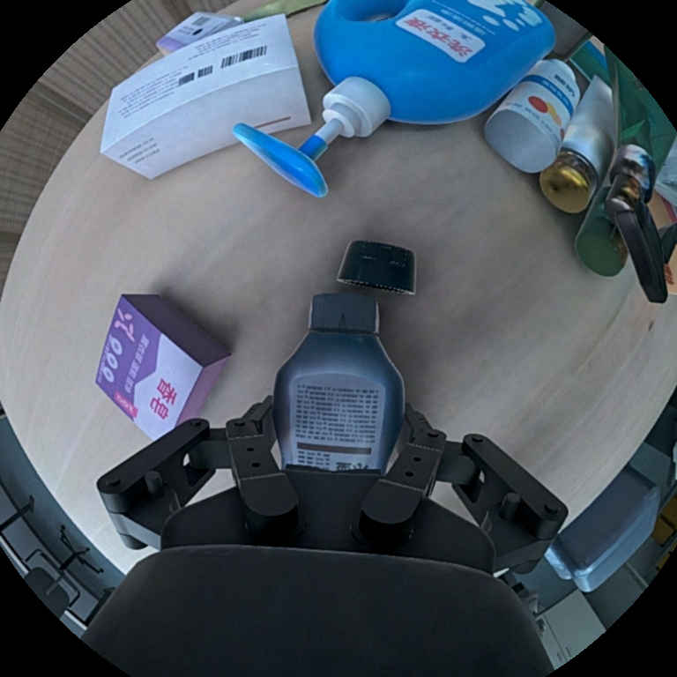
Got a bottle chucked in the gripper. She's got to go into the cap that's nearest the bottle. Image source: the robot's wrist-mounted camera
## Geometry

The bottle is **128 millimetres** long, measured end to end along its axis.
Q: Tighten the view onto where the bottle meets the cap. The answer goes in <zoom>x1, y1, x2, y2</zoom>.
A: <zoom>200, 210, 500, 510</zoom>
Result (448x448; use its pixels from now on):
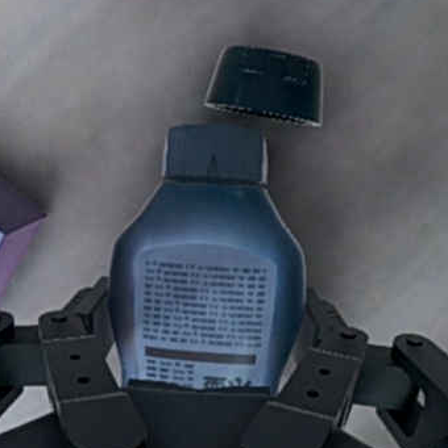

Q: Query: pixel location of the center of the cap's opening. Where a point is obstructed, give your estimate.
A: [262, 114]

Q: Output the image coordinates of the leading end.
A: [216, 134]

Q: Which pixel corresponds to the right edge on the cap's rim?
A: [312, 124]

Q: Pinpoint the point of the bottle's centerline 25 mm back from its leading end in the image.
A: [212, 207]

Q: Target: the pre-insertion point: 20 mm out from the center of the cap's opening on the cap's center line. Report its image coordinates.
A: [251, 172]

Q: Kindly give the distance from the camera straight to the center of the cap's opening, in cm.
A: 13.8 cm

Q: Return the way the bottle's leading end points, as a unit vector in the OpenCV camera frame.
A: [0.06, -1.00, 0.05]

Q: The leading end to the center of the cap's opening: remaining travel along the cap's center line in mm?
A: 9 mm

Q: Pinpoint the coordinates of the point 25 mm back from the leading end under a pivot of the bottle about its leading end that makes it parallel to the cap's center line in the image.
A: [204, 205]

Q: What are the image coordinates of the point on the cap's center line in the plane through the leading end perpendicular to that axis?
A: [257, 141]

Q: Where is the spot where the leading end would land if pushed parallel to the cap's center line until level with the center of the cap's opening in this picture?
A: [221, 107]

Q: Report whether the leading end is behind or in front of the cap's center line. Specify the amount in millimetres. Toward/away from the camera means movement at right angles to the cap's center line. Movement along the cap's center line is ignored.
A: Unclear from this view: somewhere between 10 mm in front and 17 mm behind. A closer look or another angle would help.

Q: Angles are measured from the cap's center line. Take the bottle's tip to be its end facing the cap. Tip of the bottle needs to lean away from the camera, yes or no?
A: No

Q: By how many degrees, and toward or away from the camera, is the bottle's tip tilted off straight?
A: 12 degrees, away from the camera.

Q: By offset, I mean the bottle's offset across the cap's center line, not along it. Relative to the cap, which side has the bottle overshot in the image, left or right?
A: Left

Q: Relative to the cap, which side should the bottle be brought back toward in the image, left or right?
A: Right

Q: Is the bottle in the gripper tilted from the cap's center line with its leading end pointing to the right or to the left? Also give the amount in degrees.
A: 7° left

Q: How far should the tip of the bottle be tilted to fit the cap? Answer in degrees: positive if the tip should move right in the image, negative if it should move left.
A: +7°

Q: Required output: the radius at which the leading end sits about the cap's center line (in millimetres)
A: 14
